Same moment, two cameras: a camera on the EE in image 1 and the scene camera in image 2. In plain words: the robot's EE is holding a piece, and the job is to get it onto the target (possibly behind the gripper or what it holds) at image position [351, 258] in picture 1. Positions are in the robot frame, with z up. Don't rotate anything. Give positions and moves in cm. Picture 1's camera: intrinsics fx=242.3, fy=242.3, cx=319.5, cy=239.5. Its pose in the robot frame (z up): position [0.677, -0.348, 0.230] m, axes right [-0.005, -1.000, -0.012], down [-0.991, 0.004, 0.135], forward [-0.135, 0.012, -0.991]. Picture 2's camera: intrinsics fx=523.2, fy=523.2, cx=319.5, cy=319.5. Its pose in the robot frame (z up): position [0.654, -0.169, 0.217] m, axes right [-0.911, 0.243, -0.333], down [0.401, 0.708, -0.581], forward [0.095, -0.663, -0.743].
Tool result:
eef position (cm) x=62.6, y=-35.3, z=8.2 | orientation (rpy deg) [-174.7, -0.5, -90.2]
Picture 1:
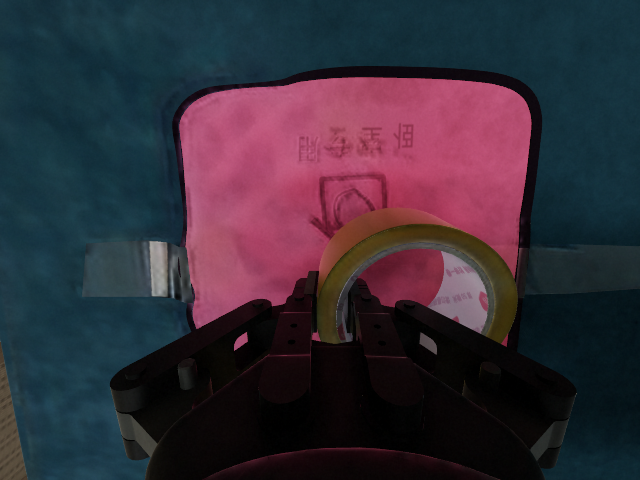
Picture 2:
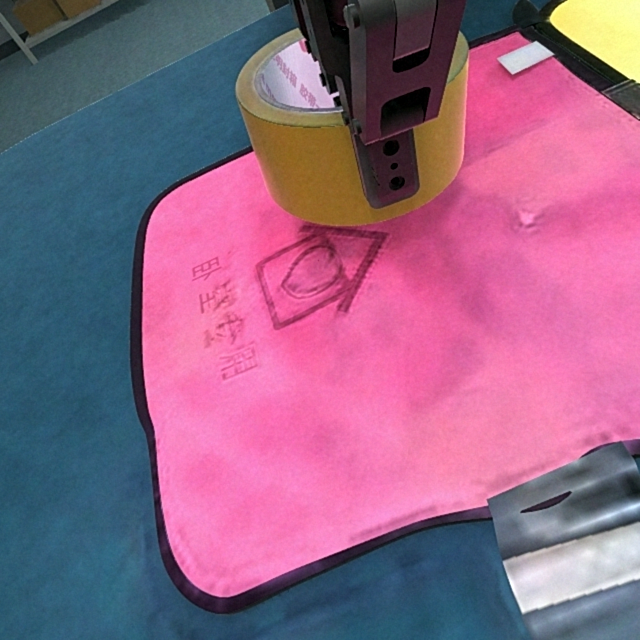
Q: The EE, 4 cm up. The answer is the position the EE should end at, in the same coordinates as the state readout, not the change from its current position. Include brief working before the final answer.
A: Now at x=62.6, y=-35.3, z=8.2
Move by x=0.0, y=0.0, z=4.0
x: 62.6 + 0.0 = 62.6
y: -35.3 + 0.0 = -35.3
z: 8.2 + 4.0 = 12.2
=> x=62.6, y=-35.3, z=12.2
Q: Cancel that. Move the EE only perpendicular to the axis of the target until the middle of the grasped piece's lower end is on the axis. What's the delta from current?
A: x=0.4, y=2.4, z=0.0
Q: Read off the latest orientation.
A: [-174.7, -0.5, -90.2]
